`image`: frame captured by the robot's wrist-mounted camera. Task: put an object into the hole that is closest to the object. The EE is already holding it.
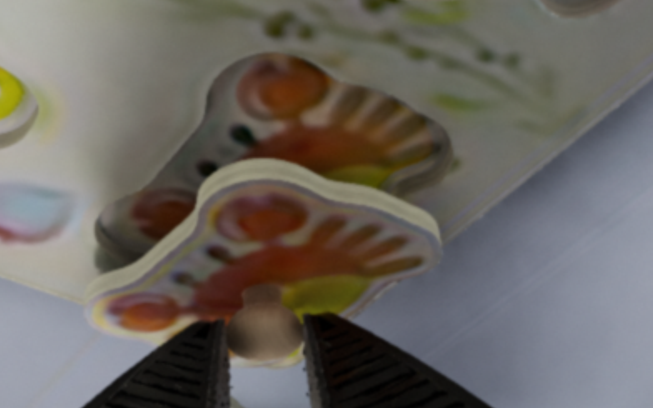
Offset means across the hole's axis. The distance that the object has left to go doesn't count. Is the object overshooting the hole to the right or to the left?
left
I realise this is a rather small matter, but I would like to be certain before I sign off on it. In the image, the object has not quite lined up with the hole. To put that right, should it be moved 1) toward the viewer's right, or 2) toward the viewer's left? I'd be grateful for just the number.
1
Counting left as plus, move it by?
-2.8 mm
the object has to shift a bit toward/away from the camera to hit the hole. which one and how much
toward, 7.3 mm
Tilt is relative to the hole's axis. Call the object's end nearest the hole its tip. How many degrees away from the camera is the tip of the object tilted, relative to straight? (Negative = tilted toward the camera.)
-8°
